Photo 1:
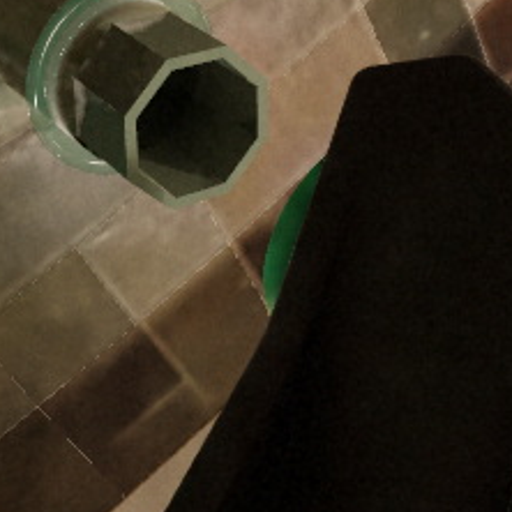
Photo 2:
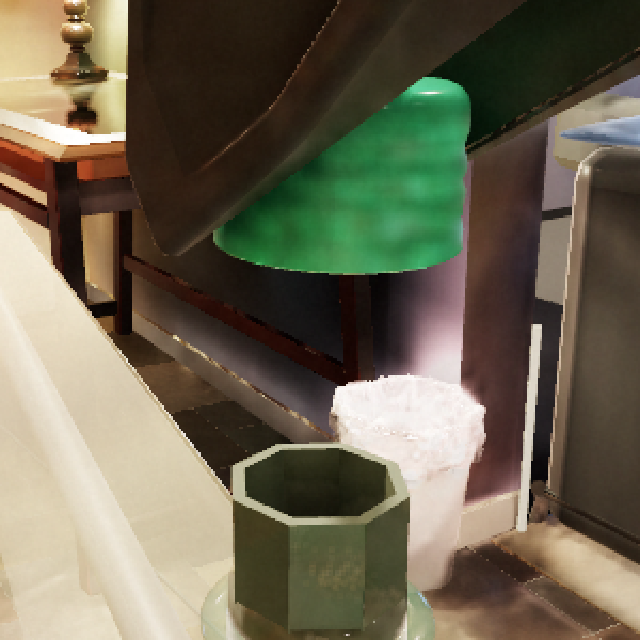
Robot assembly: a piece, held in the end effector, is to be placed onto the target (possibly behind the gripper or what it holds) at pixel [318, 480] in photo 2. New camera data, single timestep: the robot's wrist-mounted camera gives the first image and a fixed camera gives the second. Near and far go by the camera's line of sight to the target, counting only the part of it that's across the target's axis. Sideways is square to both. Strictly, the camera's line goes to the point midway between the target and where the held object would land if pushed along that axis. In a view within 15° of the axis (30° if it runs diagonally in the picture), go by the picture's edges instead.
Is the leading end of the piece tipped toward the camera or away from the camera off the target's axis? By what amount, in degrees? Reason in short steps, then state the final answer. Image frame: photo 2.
If it were straight, the piece would be seen about 76° from end-on
It's seen about 77° from end-on
Its tail end leans 77 - 76 = 1° away from the camera, so its leading end points toward the camera
So: toward, 1°
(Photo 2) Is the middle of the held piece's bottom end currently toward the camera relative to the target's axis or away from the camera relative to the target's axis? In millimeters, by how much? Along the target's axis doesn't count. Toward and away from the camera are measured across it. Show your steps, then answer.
Photo 2: leading end at x=336, y=242, target at x=318, y=480
Photo 1: leading end at x=367, y=236, target at x=199, y=129
Let g be the gap along the axis, d the offset away from photo 2's camera, and s the offset to the right in photo 2
s ≈ 1.6 mm
In photo 2 it looks 24.5 mm out along the axis: 0.89 g + 0.46 d = 24.5
In photo 1 it looks -0.4 mm across the axis (down is positive): -0.6 d + 0.8 s = -0.4
Solving: g = 26.1 mm, d = 2.8 mm
So: away, 2.8 mm
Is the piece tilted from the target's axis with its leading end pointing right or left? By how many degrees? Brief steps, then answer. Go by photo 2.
Leading end at x=336, y=242
10 mm back along its center line: x=340, y=146
If it were straight, that would be at x=337, y=146
The difference has a component of 2.4 px right
At about 9.93 px/mm, that's 2.4 / 9.93 = 0.2 mm
Its tail end leans asin(0.2 / 10) = 1° that way, so its leading end points left
So: left, 1°
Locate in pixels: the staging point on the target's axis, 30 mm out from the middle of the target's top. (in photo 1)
x=373, y=245
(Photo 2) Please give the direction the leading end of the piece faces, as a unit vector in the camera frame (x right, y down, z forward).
[-0.01, 0.95, 0.30]
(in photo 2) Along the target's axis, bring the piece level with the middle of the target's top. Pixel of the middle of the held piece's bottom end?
x=332, y=469
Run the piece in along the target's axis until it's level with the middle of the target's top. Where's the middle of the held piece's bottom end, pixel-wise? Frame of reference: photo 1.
x=218, y=138
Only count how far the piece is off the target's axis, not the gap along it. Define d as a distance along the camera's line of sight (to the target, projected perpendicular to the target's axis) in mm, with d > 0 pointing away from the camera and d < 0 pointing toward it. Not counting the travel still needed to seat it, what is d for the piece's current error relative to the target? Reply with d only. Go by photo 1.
3.1
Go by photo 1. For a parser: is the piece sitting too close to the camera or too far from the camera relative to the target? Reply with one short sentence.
It is too far from the camera.
